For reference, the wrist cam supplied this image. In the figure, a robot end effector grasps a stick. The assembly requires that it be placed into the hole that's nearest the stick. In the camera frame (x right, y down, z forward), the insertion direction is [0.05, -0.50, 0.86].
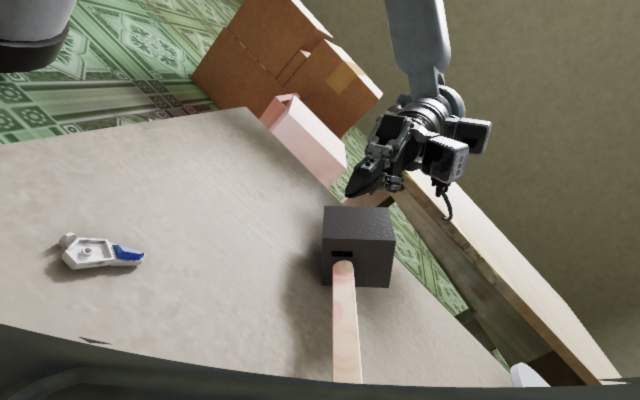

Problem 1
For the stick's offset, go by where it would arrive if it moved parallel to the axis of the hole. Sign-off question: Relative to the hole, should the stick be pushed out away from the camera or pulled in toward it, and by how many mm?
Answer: In toward the camera, 1.7 mm
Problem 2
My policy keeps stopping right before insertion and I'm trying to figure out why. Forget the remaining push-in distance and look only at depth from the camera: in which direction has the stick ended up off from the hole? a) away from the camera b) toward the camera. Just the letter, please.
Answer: a
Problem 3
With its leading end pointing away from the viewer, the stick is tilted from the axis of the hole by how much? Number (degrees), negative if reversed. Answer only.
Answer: 2
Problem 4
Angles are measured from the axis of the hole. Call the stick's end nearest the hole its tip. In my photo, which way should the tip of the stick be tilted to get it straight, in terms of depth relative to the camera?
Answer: Toward the camera
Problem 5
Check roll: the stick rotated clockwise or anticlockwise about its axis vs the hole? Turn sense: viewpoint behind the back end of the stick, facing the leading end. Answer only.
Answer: anticlockwise
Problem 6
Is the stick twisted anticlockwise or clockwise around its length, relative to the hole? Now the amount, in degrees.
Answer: anticlockwise, 11°
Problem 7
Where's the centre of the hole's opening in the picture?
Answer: (341, 253)
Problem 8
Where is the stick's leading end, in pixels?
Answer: (342, 262)
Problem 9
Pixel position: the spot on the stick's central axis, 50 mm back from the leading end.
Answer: (344, 316)
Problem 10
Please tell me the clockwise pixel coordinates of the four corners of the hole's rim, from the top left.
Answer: (331, 250), (353, 251), (352, 257), (331, 256)
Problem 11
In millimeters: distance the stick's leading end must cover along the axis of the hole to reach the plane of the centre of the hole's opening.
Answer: 7.2 mm
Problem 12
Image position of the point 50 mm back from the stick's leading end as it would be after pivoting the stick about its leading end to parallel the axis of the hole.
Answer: (344, 318)
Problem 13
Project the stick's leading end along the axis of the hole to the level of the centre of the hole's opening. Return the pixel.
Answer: (342, 255)
